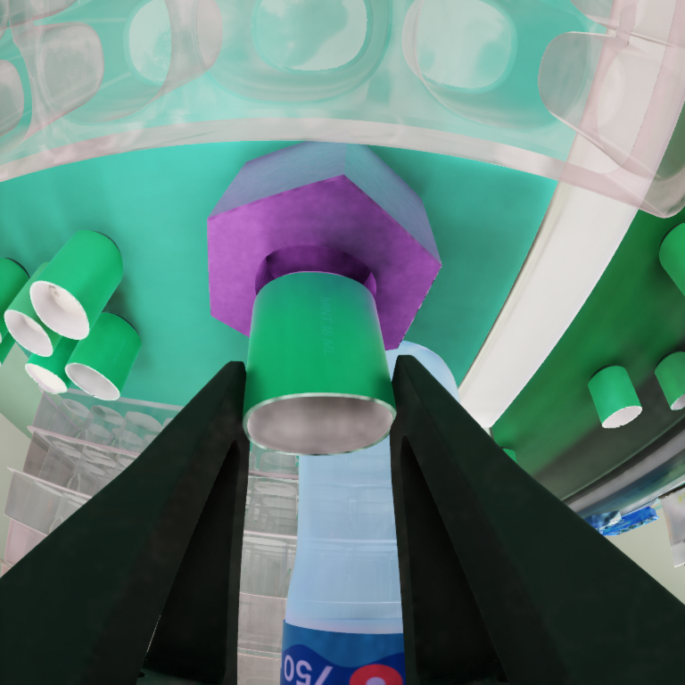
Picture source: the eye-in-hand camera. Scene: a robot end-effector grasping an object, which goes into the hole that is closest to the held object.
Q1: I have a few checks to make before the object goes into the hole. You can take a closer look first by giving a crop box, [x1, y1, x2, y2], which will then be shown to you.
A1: [110, 190, 440, 520]
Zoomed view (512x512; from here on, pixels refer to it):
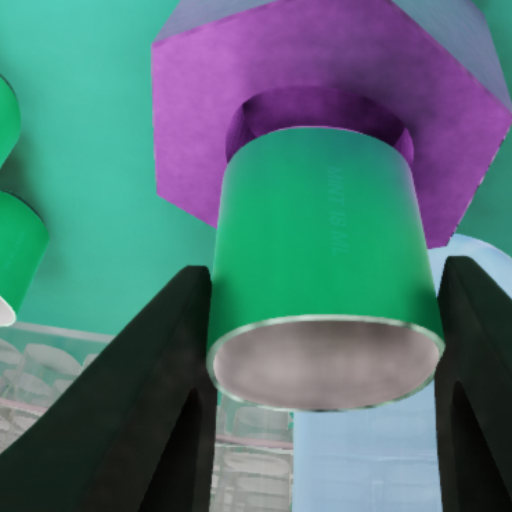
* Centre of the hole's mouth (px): (317, 158)
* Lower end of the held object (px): (316, 176)
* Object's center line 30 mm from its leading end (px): (324, 335)
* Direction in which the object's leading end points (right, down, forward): [-0.08, -0.77, 0.63]
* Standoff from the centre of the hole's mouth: 3 mm
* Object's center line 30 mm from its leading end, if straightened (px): (296, 333)
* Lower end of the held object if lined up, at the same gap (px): (316, 169)
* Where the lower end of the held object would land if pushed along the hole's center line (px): (317, 165)
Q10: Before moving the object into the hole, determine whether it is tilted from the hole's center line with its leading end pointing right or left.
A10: Left
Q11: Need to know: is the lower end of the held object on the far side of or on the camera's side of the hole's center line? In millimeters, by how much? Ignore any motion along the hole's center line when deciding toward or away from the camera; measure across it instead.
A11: Far side, 2 mm
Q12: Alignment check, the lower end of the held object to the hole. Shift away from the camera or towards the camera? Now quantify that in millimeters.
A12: Towards, 2 mm
